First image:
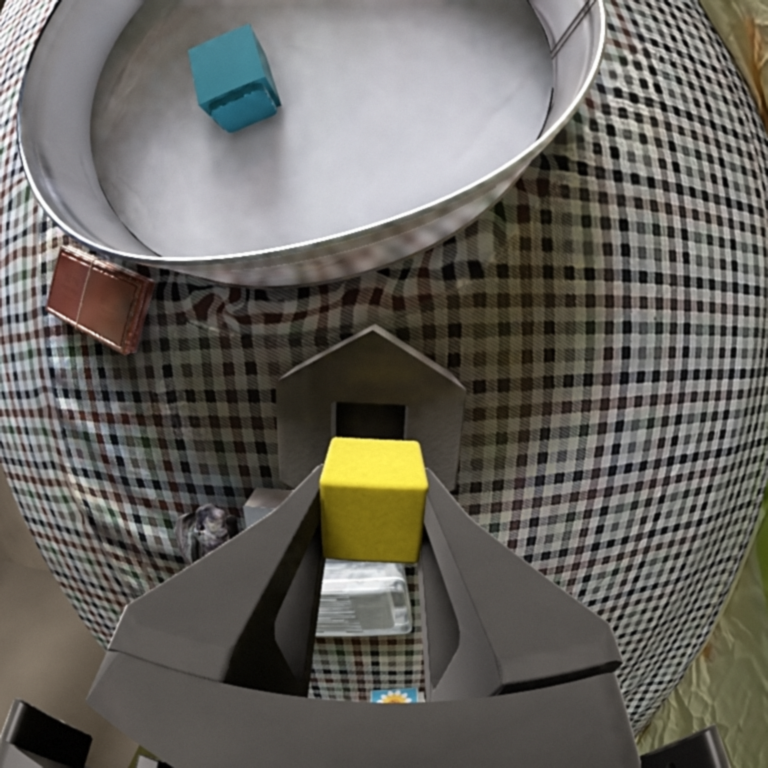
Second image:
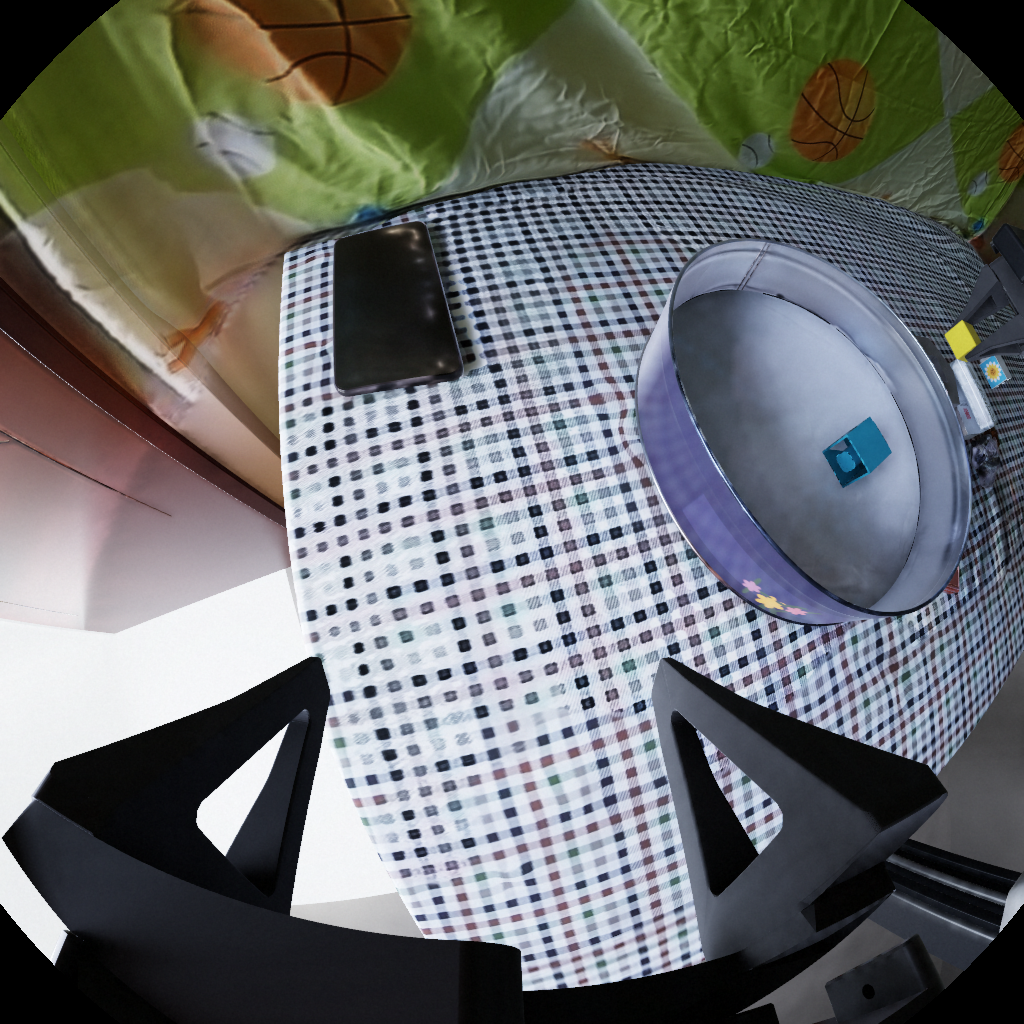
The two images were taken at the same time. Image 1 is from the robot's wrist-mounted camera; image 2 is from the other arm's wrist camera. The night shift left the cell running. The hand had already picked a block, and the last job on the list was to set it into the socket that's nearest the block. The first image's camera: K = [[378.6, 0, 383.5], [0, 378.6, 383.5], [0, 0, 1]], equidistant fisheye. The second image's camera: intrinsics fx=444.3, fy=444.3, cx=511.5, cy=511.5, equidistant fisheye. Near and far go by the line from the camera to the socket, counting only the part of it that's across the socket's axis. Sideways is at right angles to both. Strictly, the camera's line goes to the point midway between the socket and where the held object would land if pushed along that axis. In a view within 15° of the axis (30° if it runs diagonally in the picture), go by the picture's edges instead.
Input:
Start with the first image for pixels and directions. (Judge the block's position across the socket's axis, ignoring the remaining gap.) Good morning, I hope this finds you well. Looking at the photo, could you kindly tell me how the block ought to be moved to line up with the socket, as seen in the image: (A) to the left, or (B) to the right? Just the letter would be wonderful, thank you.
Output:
A

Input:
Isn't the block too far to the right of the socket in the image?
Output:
Yes

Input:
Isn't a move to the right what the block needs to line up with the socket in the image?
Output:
No

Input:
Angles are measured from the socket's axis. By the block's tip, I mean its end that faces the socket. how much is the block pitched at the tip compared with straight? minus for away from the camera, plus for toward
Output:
+4°
